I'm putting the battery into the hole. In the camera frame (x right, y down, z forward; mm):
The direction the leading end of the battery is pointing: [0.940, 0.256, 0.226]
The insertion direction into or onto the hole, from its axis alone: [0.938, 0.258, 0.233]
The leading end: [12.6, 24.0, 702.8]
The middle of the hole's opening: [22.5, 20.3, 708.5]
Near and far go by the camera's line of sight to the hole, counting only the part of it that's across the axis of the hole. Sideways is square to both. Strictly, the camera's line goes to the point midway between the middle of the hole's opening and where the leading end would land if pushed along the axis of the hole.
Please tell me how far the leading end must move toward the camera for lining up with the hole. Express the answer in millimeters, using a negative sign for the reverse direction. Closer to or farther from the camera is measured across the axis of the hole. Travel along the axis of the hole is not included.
-3.3
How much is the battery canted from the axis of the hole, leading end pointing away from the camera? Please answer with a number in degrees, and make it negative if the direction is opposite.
0
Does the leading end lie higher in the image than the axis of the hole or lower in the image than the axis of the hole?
lower
